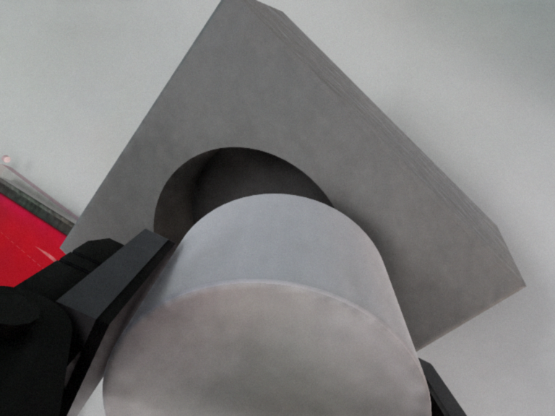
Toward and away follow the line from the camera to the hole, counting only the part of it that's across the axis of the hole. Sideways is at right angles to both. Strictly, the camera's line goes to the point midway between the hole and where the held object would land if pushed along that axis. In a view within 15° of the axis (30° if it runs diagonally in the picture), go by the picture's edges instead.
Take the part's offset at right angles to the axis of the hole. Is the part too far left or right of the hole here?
right
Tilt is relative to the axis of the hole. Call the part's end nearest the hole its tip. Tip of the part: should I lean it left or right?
Right.
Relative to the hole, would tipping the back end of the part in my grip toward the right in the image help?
No
